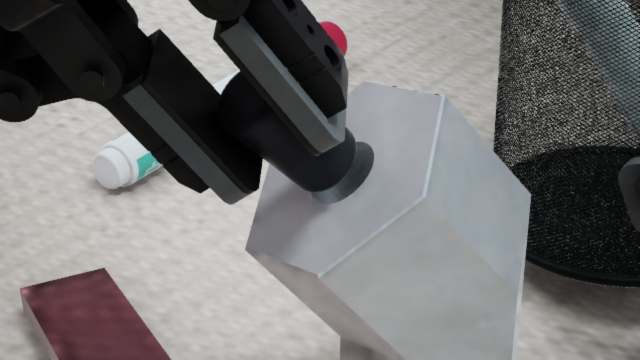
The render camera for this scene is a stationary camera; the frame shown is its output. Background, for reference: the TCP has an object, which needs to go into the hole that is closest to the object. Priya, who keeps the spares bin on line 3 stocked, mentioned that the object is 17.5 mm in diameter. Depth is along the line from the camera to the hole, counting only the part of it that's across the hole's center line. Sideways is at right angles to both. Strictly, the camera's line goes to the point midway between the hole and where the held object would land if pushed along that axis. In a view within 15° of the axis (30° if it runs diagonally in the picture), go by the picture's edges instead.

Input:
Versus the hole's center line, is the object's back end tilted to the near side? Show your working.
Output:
If it were straight, the object would be seen about 56° from end-on
It's seen about 48° from end-on
Its back end leans 56 - 48 = 8° to the near side, so its leading end points to the far side
Answer: yes
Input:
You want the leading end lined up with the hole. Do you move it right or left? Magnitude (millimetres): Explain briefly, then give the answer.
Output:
Leading end at (328, 161), hole at (342, 172)
Gap along the axis ≈ 4.9 mm
Pushed straight in, it lands at (340, 173)
Its miss has a component of 1.7 px left
Scale that way ≈ 4.23 px/mm
Offset = 1.7 / 4.23 = 0.4 mm
Answer: right, 0.4 mm
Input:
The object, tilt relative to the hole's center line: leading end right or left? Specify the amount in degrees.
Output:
right, 5 degrees
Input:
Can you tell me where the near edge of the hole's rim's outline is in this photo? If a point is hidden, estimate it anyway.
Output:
(357, 188)
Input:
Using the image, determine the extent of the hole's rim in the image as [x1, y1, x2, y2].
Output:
[310, 141, 373, 204]
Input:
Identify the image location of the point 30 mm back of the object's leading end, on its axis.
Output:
(249, 98)
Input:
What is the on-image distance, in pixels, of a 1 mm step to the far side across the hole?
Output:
2.4
